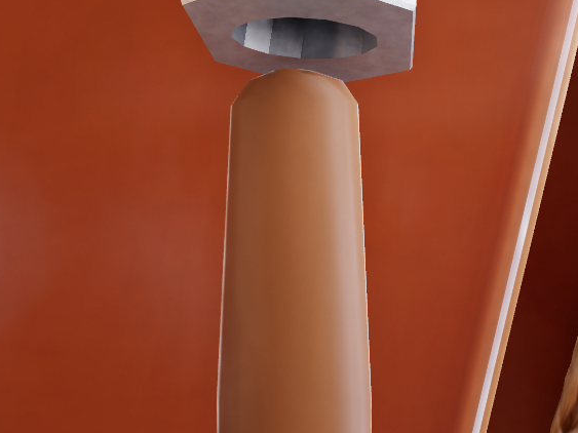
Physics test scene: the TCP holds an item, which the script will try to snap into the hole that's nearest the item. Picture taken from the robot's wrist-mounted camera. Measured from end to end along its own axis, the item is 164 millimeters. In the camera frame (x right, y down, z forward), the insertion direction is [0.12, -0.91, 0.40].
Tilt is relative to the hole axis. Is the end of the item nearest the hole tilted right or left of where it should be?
left
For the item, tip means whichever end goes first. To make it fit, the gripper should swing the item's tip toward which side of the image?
Right
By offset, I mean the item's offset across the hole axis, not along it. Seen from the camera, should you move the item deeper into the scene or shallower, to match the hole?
Shallower
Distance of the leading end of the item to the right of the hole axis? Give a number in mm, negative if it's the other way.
-0.6
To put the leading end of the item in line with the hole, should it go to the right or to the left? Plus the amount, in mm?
Right, 0.6 mm
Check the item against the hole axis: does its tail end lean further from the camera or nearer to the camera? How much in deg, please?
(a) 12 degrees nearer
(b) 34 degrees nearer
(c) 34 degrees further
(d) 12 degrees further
d
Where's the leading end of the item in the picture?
(293, 76)
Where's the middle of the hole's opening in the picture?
(302, 39)
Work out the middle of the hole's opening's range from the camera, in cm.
8.1 cm
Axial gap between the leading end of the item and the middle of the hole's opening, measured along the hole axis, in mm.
3.8 mm
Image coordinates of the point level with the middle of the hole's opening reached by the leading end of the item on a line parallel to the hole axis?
(296, 50)
